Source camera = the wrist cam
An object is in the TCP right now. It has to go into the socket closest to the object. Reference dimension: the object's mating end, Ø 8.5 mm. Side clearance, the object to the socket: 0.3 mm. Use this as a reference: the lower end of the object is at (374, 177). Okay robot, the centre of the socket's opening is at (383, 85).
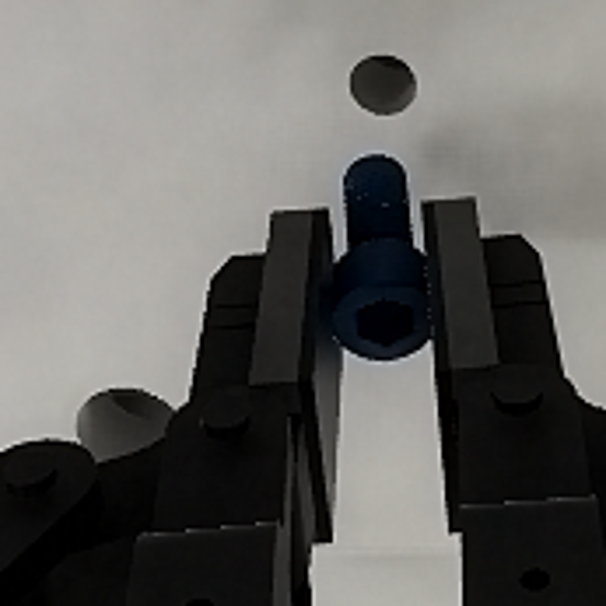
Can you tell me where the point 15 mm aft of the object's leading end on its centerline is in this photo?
(379, 249)
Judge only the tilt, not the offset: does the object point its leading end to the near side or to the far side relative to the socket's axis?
Near side
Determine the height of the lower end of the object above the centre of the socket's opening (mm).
9.5
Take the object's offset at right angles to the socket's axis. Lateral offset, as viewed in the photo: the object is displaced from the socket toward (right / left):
Right
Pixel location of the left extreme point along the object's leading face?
(343, 172)
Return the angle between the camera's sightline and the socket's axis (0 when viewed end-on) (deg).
28
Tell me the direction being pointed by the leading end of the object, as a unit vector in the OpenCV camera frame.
[-0.12, -0.55, 0.83]
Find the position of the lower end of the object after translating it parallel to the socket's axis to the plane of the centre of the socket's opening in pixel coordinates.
(383, 142)
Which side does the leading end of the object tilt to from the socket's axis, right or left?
Left
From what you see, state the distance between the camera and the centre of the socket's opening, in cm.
22.9 cm
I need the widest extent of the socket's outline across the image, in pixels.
66
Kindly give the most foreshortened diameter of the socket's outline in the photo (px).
58
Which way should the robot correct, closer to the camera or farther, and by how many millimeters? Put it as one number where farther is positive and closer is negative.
-8.6 mm
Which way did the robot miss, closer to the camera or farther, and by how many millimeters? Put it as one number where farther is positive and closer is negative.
+8.6 mm
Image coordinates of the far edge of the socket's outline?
(375, 113)
